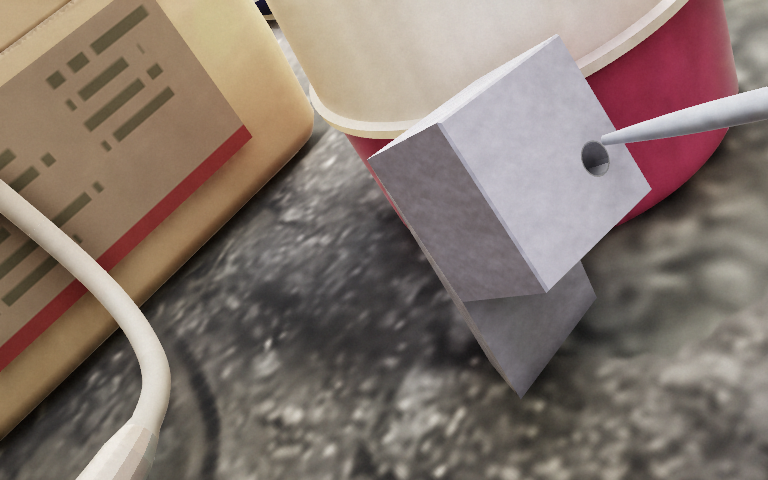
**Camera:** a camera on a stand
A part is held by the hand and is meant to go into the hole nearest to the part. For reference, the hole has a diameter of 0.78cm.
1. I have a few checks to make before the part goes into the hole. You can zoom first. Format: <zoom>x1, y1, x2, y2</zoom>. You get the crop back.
<zoom>550, 60, 720, 230</zoom>
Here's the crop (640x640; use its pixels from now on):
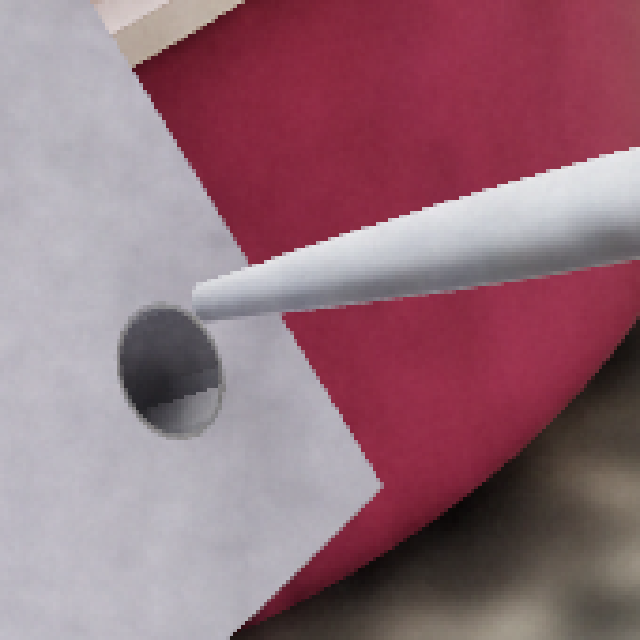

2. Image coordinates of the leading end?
(205, 302)

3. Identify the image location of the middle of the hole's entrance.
(170, 371)

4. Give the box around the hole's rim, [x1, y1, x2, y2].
[120, 308, 219, 434]

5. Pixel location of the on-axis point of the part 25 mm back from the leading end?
(580, 216)

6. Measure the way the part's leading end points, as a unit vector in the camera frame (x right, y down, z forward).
[-0.55, 0.07, 0.83]

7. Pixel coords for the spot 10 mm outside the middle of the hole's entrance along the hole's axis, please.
(292, 331)

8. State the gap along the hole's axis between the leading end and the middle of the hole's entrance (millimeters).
3 mm

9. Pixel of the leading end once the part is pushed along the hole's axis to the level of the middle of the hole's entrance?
(171, 314)

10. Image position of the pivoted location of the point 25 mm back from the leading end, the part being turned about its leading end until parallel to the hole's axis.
(544, 184)

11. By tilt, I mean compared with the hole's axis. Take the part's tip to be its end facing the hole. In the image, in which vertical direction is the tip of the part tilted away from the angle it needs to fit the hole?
Up

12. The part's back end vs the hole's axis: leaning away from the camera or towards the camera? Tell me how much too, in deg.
Away, 5 deg

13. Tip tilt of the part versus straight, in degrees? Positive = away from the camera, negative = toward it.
-5°

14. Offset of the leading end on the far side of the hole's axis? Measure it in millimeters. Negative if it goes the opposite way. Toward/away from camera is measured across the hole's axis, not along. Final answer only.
2

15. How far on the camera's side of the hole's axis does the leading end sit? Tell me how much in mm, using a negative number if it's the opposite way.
-2
